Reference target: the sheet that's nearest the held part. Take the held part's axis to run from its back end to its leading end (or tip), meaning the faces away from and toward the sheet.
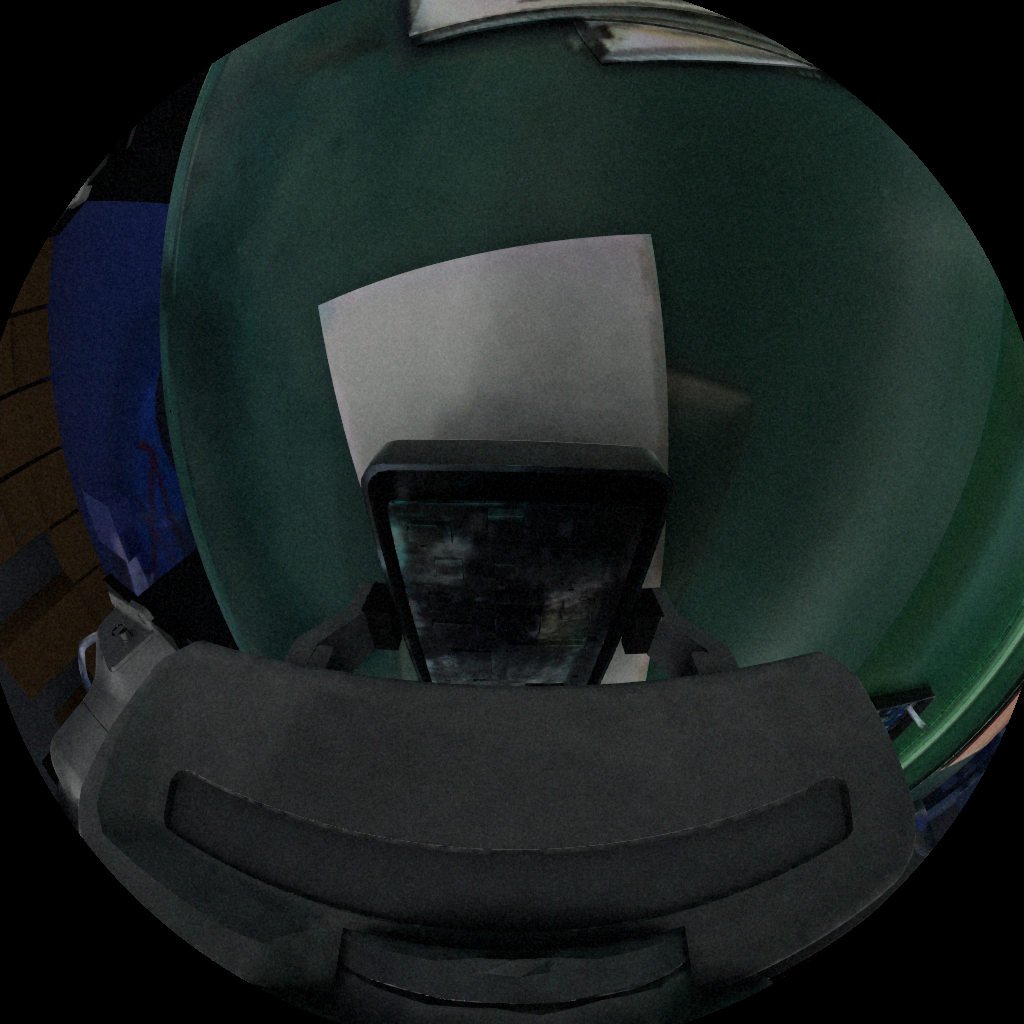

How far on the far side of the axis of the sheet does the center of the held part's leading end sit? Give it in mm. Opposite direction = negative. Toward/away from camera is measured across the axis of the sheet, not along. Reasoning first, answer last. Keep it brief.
Leading end at [512, 592], sheet at [517, 581]
Gap along the axis ≈ 17.3 mm
Pushed straight on, it lands at [520, 565]
Its miss has a component of 15.7 px nearer to the camera
Scale that way ≈ 1.98 px/mm
Offset = 15.7 / 1.98 = 7.9 mm
Answer: -7.9
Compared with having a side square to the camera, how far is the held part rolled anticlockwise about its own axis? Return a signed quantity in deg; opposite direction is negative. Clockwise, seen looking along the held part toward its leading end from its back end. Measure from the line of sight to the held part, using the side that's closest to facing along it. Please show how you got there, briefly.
Across its leading end, its midline runs from [410, 588] to [614, 592]
Square to the camera, that would run from [411, 590] to [614, 591]
So it's rolled about 1° clockwise
Answer: -1
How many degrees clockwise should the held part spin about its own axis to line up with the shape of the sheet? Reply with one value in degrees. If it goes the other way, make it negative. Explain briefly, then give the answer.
Across its leading end, its midline runs from [410, 588] to [614, 592]
Matched to the sheet, that would run from [415, 600] to [616, 580]
So it's rolled about 11° clockwise
Answer: -11
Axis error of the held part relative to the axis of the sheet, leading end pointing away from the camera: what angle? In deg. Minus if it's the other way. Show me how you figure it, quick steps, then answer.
Leading end at [512, 592]
20 mm back along its center line: [512, 638]
If it were straight, that would be at [502, 631]
The difference has a component of 5.7 px further from the camera
At about 2.11 px/mm, that's 5.7 / 2.11 = 2.7 mm
Its back end leans asin(2.7 / 20) = 8° that way, so its leading end points nearer to the camera
Answer: -8
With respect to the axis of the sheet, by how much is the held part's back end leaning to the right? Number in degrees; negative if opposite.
11
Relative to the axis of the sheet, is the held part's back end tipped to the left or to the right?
right
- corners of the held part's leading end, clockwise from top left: [380, 437], [655, 445], [586, 672], [432, 669]
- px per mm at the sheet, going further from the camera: 1.9
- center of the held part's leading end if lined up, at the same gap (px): [509, 608]
